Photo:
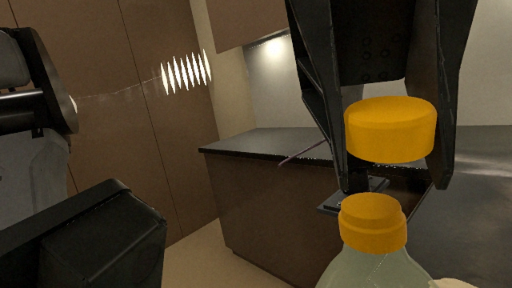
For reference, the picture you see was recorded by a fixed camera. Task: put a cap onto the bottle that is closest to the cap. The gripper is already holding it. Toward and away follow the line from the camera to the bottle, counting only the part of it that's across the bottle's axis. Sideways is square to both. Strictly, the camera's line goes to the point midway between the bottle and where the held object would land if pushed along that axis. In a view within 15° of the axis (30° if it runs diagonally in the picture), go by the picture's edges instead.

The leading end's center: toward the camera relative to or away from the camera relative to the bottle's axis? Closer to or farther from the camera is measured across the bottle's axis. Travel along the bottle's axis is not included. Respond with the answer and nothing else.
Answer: toward

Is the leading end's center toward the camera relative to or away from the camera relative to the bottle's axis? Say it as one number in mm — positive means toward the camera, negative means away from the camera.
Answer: 9

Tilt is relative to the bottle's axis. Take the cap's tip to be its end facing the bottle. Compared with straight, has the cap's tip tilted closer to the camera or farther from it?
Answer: Farther from the camera.

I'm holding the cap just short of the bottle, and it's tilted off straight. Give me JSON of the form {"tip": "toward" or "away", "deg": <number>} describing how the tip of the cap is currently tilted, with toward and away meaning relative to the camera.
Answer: {"tip": "away", "deg": 11.1}

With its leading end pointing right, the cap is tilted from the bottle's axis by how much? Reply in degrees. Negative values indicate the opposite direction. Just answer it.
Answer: -4.0

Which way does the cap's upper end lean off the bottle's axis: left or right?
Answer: right

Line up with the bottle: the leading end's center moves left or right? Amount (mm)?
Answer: left, 9 mm

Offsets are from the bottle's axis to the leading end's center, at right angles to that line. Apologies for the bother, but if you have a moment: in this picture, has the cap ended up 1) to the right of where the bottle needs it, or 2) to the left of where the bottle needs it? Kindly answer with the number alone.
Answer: 1

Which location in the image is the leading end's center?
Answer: (386, 143)

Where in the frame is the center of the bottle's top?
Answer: (369, 204)

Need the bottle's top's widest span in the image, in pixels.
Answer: 60 px

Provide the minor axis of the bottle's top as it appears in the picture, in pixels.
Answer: 27 px

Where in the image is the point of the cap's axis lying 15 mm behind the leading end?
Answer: (386, 109)

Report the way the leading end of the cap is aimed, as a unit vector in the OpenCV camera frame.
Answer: [0.19, 0.89, 0.41]

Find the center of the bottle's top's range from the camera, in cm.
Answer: 14.2 cm

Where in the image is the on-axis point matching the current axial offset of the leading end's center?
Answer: (363, 139)

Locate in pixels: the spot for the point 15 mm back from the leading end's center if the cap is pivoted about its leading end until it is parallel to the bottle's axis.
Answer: (383, 108)

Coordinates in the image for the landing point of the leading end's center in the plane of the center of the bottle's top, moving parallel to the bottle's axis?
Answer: (391, 214)

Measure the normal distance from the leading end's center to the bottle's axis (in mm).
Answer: 13 mm
